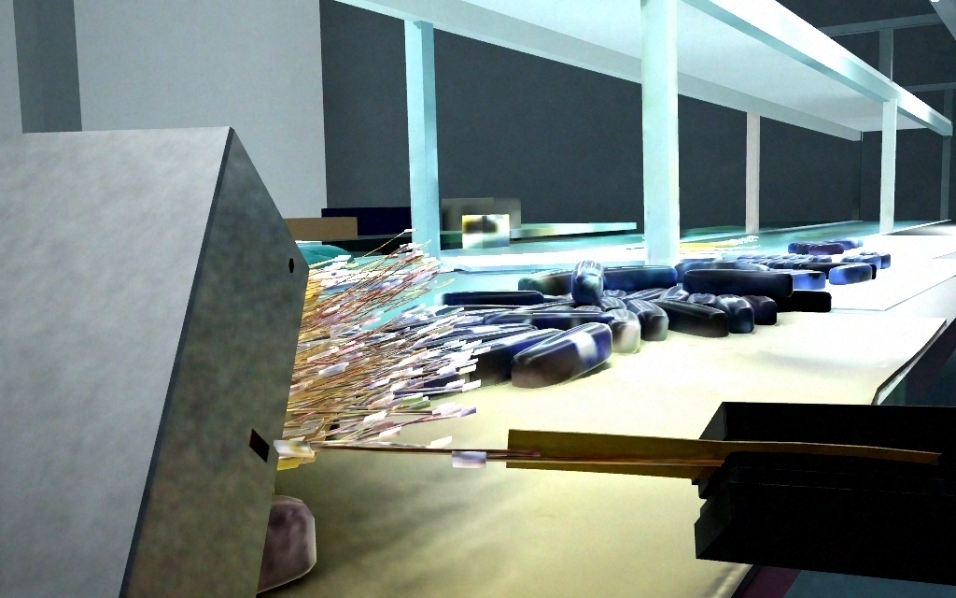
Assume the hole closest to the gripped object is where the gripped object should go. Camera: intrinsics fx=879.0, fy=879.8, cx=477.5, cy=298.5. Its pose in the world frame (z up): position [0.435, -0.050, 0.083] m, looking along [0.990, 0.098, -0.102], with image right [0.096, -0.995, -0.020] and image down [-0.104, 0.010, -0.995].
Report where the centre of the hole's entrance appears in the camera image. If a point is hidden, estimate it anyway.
[259, 445]
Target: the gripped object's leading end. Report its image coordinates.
[277, 448]
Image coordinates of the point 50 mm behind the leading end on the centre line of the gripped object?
[549, 458]
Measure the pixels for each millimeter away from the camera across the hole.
2.0
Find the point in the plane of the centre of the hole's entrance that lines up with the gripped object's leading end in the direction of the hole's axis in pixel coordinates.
[263, 448]
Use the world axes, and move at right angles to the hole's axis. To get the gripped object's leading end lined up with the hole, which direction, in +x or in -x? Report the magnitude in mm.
-x, 1.8 mm
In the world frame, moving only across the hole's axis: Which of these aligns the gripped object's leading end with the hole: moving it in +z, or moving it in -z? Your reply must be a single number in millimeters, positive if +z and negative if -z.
+0.9
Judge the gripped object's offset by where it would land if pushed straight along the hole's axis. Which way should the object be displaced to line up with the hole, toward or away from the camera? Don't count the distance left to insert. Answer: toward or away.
toward
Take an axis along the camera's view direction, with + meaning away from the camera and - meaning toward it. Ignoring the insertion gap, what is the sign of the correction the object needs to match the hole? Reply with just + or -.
-
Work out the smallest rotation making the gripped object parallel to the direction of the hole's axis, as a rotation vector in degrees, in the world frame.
[-3, 0, -4]
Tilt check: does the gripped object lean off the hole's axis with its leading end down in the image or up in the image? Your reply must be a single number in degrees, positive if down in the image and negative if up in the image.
-1
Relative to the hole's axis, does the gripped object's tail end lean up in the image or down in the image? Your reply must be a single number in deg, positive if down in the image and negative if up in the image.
+1
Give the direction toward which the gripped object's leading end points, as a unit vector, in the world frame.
[-0.05, 1.00, 0.04]
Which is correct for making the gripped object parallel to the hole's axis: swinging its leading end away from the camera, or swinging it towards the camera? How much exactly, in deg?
away, 5°
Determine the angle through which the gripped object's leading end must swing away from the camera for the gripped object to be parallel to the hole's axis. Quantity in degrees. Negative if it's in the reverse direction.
+5
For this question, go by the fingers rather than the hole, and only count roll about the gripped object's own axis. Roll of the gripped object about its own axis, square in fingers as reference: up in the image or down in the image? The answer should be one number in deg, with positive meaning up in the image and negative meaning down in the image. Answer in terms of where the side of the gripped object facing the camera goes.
-2
